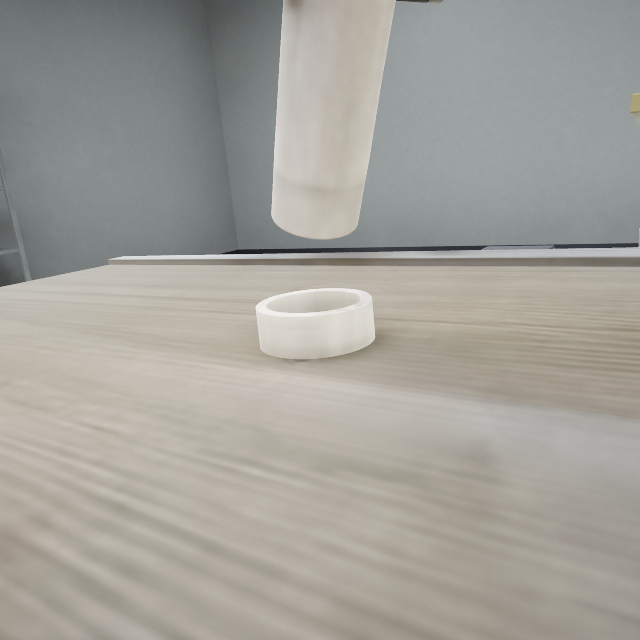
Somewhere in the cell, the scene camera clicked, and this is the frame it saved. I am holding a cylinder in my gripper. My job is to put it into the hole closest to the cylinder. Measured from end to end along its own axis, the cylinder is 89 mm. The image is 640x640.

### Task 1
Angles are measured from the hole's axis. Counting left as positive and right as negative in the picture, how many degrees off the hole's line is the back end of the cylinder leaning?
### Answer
-10°
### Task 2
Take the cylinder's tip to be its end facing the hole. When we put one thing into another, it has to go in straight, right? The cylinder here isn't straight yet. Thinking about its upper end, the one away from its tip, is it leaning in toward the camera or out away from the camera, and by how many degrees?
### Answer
In toward the camera, 23 degrees.
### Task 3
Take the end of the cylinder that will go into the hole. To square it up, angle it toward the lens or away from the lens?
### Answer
Toward the lens
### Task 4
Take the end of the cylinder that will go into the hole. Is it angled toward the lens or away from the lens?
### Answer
Away from the lens
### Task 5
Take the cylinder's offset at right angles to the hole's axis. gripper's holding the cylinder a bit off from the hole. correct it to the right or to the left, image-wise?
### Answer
to the left
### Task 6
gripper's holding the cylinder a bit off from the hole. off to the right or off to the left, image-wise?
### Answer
to the right
